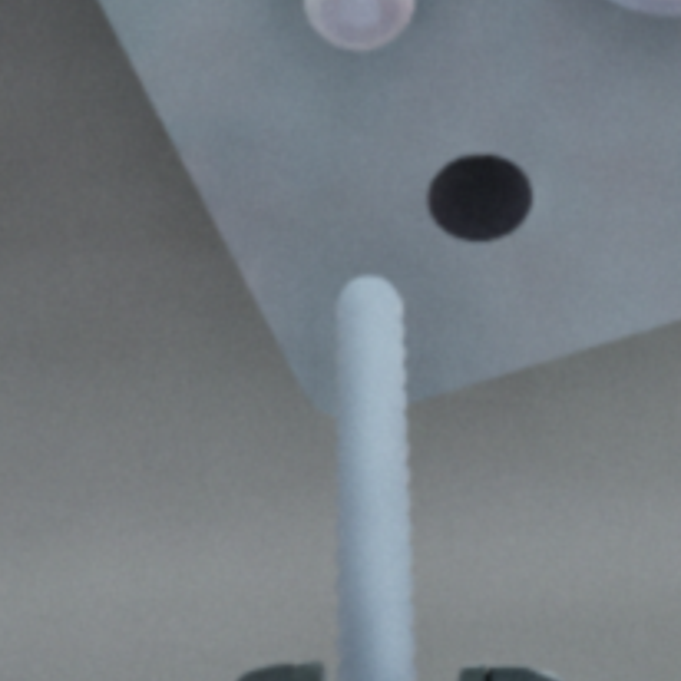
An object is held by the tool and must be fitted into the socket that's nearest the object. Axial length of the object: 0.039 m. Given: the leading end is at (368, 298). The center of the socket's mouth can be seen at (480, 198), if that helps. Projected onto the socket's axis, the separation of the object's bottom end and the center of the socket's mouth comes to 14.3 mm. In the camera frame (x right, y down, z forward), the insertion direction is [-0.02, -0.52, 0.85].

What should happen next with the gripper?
Shift the object 6.3 mm right and 3.7 mm away from the camera. Then push it straight in.
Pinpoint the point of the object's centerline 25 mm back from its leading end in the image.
(375, 638)
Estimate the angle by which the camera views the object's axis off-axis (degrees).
35.5°
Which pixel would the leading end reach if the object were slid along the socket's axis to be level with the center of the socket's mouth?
(366, 149)
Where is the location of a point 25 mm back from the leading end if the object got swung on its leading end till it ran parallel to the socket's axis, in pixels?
(374, 642)
